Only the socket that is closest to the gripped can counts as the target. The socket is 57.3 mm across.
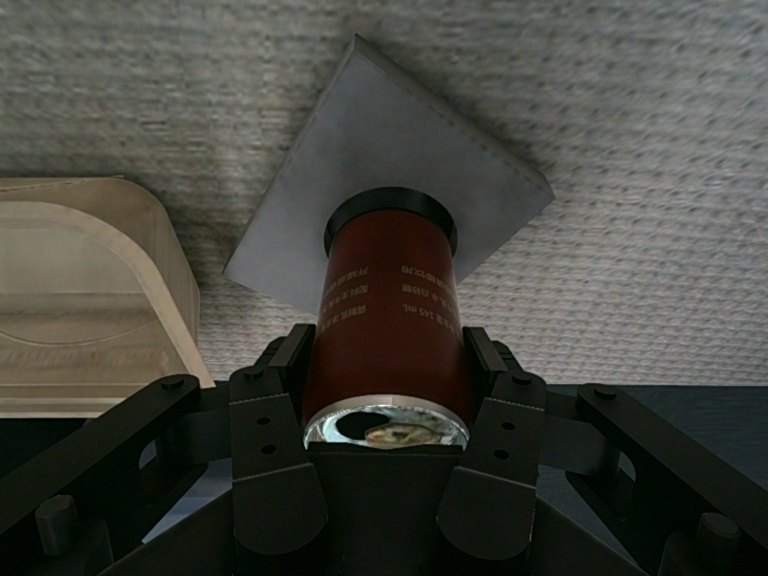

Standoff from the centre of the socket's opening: 1.2 mm
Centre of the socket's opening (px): (390, 245)
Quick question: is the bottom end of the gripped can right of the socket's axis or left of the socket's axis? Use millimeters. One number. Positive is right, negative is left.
-0.2
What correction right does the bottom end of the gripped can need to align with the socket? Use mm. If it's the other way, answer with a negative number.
0.2
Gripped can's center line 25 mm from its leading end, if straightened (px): (391, 297)
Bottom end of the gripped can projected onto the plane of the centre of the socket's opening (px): (390, 255)
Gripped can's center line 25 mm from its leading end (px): (389, 297)
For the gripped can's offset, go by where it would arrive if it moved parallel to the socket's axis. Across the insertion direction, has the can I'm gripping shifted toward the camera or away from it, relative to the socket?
It has shifted away from the camera.
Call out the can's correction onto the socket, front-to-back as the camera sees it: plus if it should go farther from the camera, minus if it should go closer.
-5.6 mm
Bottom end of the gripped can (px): (390, 256)
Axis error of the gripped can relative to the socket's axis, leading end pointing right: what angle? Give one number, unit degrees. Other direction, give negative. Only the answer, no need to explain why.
1
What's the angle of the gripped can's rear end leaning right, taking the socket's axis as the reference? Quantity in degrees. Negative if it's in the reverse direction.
-1
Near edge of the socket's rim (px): (389, 186)
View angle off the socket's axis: 39°
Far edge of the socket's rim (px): (391, 291)
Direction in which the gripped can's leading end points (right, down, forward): [0.02, -0.69, 0.72]
